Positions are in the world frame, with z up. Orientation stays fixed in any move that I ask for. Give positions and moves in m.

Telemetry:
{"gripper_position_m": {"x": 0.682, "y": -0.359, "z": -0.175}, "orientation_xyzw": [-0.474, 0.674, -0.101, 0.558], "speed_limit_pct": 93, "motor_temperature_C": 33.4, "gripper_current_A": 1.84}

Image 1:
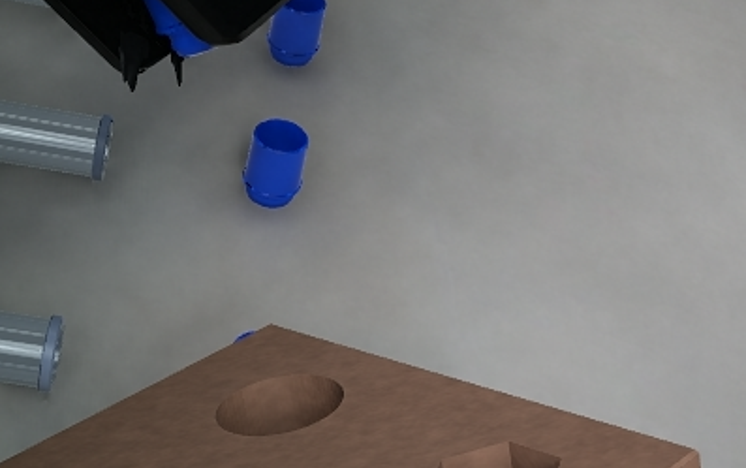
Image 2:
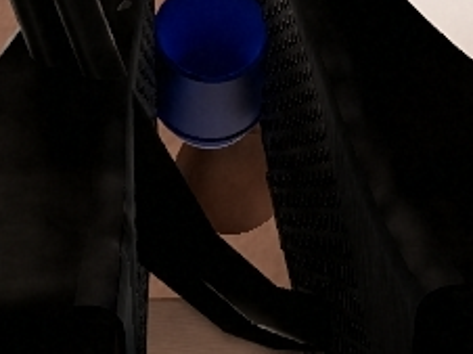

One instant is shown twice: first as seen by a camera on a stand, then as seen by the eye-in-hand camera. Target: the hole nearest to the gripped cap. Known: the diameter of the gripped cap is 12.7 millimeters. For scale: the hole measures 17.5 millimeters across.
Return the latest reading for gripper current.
1.84 A
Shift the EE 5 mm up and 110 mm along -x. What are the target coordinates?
{"x": 0.572, "y": -0.359, "z": -0.170}
